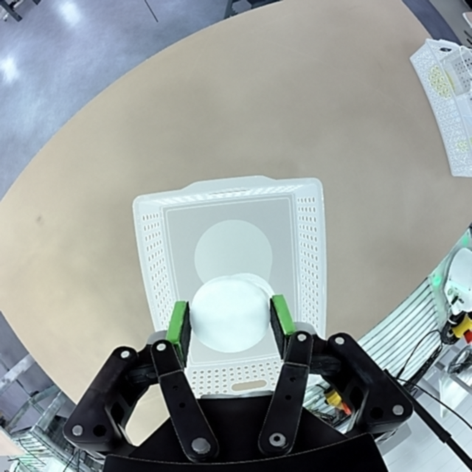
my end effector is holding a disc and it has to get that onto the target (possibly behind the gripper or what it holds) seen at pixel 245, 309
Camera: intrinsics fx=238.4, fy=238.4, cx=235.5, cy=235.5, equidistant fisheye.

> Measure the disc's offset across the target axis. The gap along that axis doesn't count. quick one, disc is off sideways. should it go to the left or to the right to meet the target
to the right
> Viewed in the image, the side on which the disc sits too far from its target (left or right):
Left
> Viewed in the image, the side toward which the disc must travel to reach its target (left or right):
Right
